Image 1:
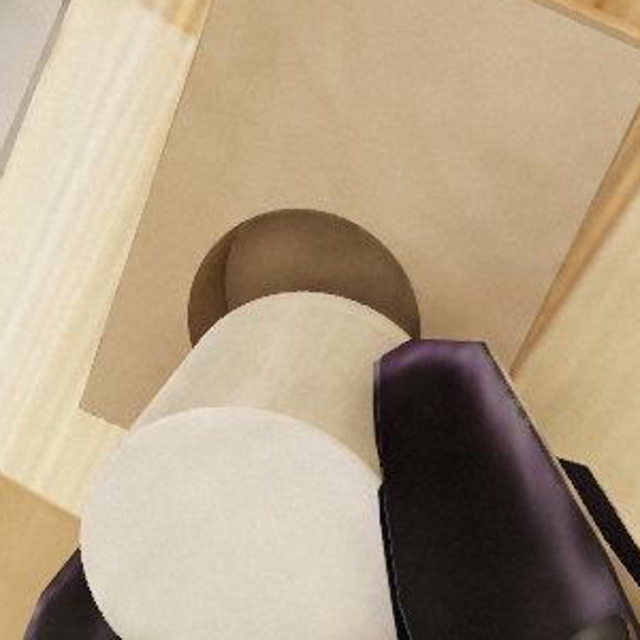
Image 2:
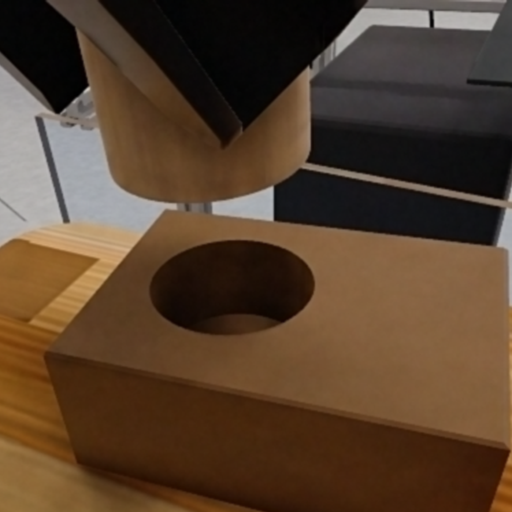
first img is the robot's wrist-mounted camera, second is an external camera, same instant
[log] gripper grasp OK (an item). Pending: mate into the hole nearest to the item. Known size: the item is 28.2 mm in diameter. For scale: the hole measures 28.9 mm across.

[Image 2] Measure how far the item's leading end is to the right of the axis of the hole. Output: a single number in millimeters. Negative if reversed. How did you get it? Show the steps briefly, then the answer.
Leading end at x=209, y=156, hole at x=231, y=282
Gap along the axis ≈ 26.1 mm
Pushed straight in, it lands at x=220, y=305
Its miss has a component of 12.3 px to the left
Scale that way ≈ 5.85 px/mm
Offset = 12.3 / 5.85 = 2.1 mm
Answer: -2.1

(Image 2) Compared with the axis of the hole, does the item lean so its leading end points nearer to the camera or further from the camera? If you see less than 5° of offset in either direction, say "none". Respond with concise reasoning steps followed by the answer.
If it were straight, the item would be seen about 67° from end-on
It's seen about 66° from end-on
Its back end leans 67 - 66 = 1° nearer to the camera, so its leading end points further from the camera
Answer: none

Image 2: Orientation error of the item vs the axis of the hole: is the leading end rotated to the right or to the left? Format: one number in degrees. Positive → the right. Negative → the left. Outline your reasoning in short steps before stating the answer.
Leading end at x=209, y=156
10 mm back along its center line: x=200, y=84
If it were straight, that would be at x=204, y=83
The difference has a component of 3.7 px to the left
At about 7.65 px/mm, that's 3.7 / 7.65 = 0.5 mm
Its back end leans asin(0.5 / 10) = 3° that way, so its leading end points to the right
Answer: 3

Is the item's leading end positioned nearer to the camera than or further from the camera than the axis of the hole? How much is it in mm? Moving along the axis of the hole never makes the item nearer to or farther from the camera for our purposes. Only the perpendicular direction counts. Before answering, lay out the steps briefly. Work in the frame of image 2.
Image 2: leading end at x=209, y=156, hole at x=231, y=282
Image 1: leading end at x=312, y=422, hole at x=302, y=327
Let g be the gap along the axis, d the offset away from image 2's camera, and s the offset to the right in image 2
s ≈ -2.1 mm
In image 2 it looks 17.8 mm out along the axis: 0.82 g + 0.57 d + 0.01 s = 17.8
In image 1 it looks 6.5 mm across the axis (right is positive): -0.83 d - 0.56 s = 6.5
Solving: g = 26.2 mm, d = -6.4 mm
Answer: 6.4 mm nearer
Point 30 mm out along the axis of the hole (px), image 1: x=241, y=411
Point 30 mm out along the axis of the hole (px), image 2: x=221, y=111
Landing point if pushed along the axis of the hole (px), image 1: x=354, y=347

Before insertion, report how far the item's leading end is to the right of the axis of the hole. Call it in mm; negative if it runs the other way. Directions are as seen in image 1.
6.4

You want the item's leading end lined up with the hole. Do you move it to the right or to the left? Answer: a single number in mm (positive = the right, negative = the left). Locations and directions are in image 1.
-6.4

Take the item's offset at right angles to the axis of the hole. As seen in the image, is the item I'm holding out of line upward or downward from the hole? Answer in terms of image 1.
downward

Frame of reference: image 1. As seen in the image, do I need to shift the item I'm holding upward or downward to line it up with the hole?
upward
